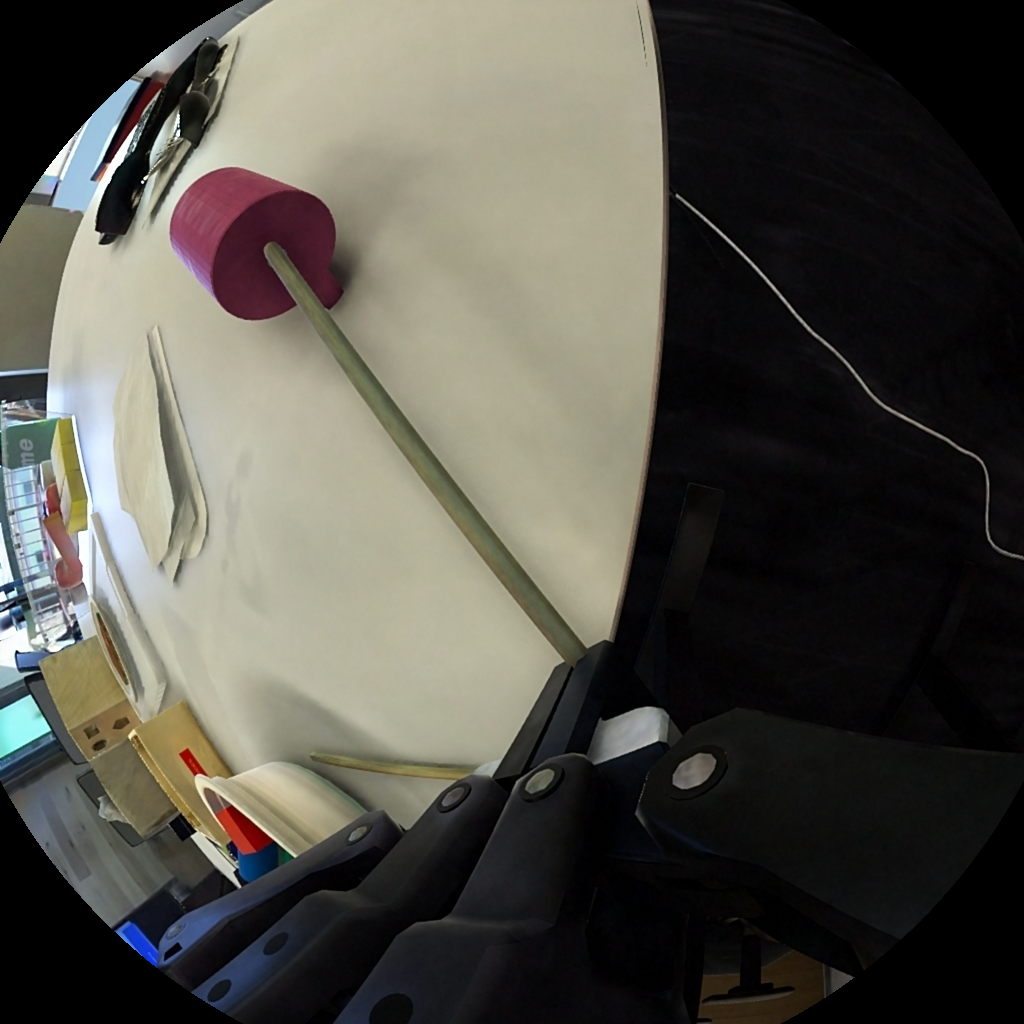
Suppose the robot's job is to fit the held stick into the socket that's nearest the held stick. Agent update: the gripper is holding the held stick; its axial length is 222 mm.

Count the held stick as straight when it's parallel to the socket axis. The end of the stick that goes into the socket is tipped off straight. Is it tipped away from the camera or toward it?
toward

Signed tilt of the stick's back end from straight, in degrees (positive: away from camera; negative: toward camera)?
+6°

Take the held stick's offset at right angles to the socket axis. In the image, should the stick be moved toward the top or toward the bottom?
Bottom

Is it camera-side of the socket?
Yes.

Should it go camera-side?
No.

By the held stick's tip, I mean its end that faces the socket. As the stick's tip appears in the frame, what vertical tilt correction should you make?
Tip tilted down

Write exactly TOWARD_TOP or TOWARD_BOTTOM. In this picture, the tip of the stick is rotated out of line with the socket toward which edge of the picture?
TOWARD_TOP
